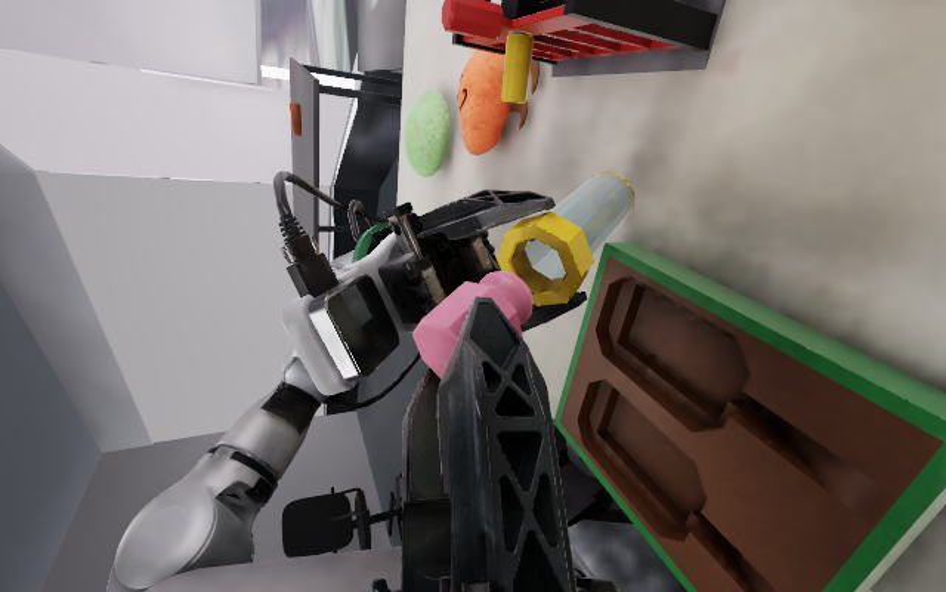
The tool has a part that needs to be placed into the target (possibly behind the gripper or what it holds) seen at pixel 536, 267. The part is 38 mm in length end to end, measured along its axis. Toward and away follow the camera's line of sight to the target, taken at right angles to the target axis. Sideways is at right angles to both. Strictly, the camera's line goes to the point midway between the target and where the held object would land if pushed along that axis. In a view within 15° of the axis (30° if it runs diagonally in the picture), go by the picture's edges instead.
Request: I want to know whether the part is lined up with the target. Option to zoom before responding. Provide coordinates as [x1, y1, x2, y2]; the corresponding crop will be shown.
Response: [400, 160, 620, 380]
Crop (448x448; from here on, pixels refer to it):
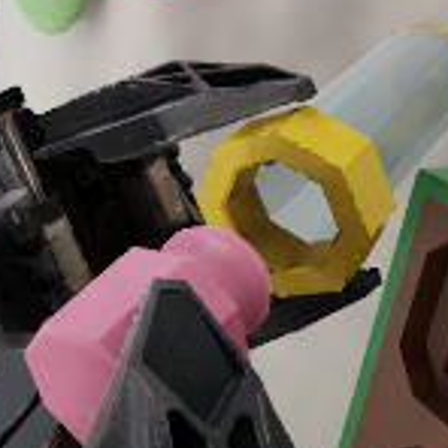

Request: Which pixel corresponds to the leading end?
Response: [226, 269]

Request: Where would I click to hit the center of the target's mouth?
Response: [277, 219]

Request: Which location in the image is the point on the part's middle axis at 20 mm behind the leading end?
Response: [160, 335]

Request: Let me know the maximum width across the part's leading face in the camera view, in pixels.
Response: 111

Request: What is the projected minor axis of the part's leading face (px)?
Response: 70

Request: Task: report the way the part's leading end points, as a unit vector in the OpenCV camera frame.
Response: [0.60, -0.55, 0.58]

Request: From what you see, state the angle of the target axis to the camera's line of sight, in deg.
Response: 39.4

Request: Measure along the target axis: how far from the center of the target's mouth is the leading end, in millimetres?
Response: 22 mm

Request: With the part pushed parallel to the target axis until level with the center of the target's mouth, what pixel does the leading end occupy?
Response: [283, 215]

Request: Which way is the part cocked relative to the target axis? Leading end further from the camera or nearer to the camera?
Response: nearer
